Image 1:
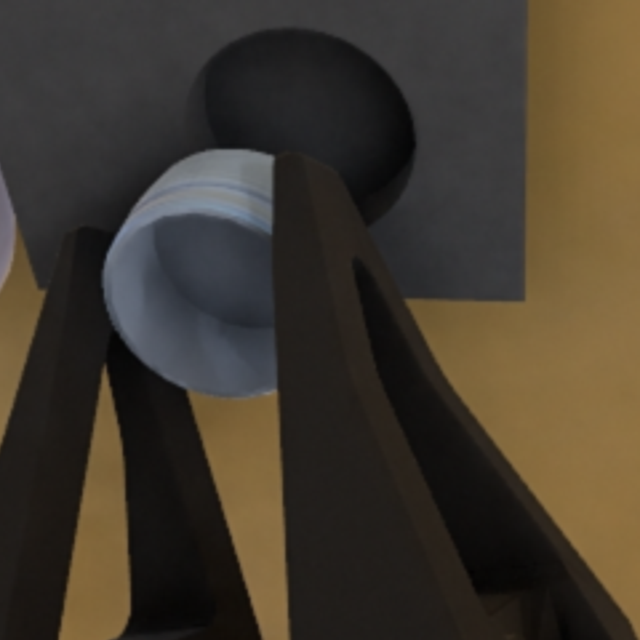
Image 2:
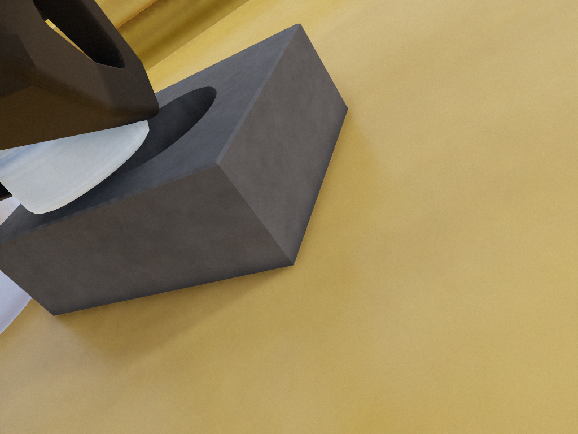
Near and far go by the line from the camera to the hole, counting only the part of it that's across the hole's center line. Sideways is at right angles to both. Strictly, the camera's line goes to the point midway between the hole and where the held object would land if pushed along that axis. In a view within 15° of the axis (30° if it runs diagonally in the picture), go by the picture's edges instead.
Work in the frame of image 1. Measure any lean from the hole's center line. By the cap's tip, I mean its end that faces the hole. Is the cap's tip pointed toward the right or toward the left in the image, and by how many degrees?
Toward the right, 3°
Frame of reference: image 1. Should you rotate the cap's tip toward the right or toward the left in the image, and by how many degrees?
Toward the left, 3°
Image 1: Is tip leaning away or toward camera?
away
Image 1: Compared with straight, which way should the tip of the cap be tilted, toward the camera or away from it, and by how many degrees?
Toward the camera, 2°
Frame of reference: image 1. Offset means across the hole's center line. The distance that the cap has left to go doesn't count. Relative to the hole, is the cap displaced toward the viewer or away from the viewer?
Away from the viewer
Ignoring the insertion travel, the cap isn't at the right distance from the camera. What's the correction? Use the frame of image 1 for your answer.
Bring it closer to the camera.
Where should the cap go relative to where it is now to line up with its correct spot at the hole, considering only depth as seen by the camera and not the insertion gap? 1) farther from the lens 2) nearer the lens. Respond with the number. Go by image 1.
2
